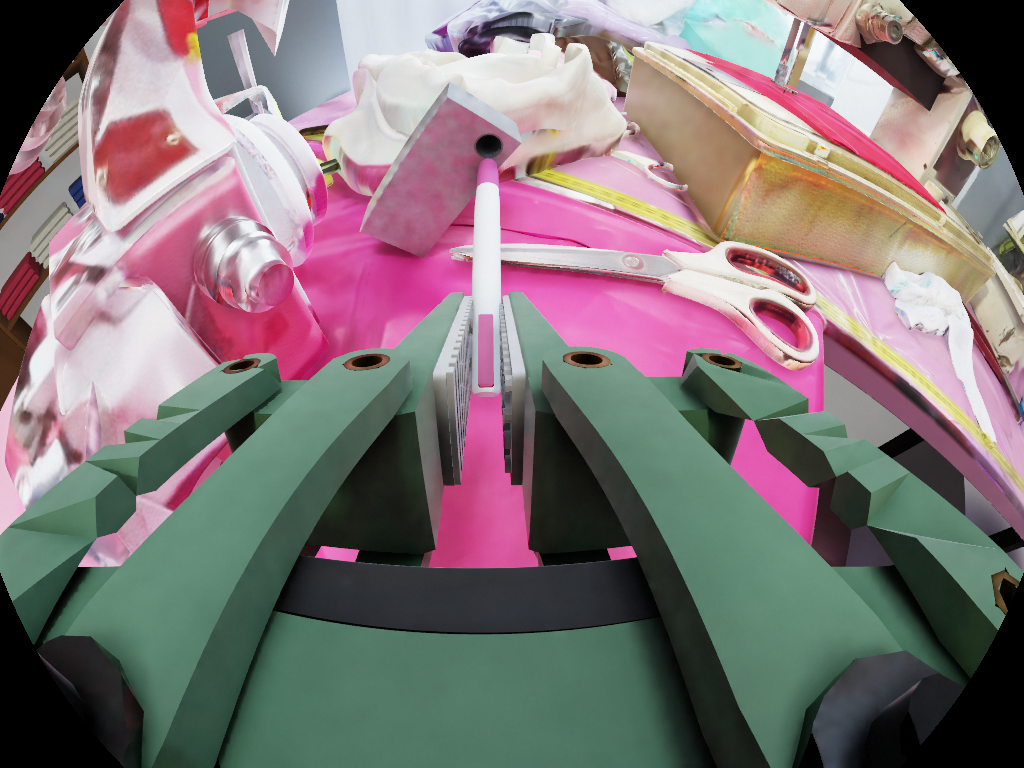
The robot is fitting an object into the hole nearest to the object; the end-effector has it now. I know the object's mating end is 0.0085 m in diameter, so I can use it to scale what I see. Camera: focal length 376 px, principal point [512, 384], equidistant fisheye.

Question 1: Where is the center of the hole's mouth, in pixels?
[488, 146]
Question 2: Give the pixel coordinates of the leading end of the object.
[488, 161]
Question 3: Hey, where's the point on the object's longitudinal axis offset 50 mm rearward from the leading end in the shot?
[486, 259]
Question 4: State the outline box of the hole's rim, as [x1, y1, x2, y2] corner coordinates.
[475, 134, 501, 156]
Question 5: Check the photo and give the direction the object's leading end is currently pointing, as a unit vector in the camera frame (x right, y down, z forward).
[-0.02, -0.96, 0.26]
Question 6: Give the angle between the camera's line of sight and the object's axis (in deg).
40.8°
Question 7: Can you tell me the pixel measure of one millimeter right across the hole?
2.5
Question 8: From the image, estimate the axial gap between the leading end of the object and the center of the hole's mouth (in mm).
0.6 mm
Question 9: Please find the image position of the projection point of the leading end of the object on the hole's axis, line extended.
[488, 146]
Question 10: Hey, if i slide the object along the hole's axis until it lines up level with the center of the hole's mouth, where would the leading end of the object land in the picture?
[488, 161]
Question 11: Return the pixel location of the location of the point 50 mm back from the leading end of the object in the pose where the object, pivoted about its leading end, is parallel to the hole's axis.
[495, 234]
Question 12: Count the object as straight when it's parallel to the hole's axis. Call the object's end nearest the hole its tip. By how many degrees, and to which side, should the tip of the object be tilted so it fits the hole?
4.5° to the left
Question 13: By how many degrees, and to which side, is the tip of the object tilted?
4.5° to the right
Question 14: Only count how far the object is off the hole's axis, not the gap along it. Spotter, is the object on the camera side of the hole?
No
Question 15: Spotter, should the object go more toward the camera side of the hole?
Yes
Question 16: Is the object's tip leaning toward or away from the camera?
It's leaning toward the camera.
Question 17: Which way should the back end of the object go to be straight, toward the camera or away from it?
Toward the camera, by 13.5°.
